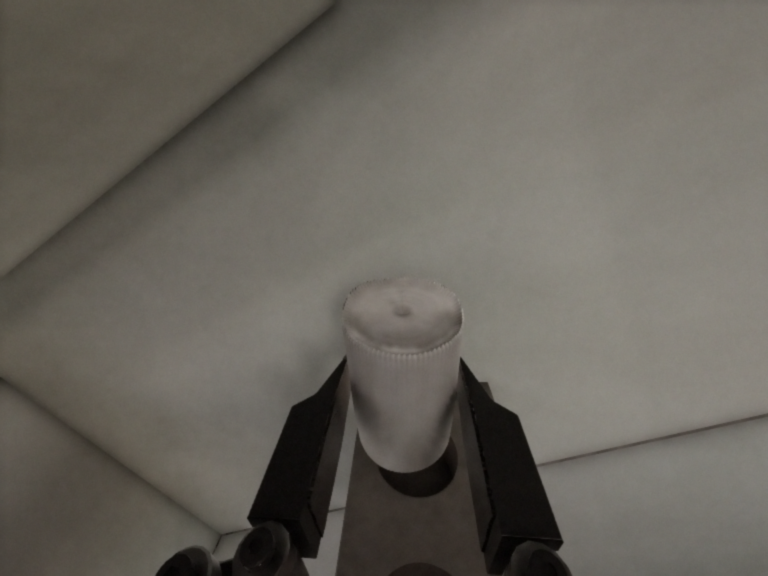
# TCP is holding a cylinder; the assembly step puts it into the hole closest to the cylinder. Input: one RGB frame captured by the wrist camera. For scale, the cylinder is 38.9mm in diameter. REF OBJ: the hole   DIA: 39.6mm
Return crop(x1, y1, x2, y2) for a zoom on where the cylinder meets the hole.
crop(240, 136, 680, 576)
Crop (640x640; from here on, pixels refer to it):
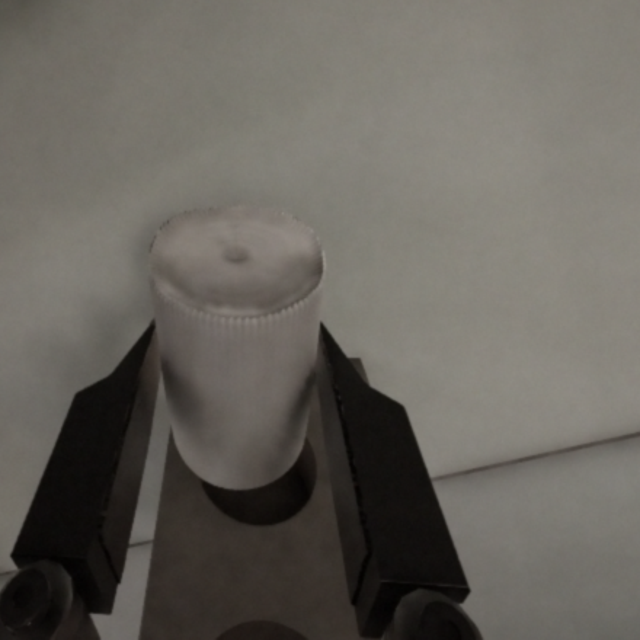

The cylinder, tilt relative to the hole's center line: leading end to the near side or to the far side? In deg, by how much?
7.3 deg to the far side

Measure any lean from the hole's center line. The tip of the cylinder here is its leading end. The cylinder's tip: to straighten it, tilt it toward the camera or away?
Toward, by 7.3°.

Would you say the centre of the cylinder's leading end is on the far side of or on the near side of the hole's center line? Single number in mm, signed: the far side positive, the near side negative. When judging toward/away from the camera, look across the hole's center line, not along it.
-6

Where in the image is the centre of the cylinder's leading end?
(238, 420)

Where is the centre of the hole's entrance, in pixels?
(256, 459)

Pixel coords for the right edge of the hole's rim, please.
(317, 463)

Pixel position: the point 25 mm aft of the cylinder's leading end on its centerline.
(237, 366)

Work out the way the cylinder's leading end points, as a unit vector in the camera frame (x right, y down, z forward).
[0.05, 0.82, 0.57]

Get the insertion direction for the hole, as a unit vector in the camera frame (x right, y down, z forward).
[0.03, 0.89, 0.46]

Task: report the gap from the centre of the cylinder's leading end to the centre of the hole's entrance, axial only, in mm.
26

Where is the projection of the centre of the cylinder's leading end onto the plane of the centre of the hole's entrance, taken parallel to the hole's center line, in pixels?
(237, 475)
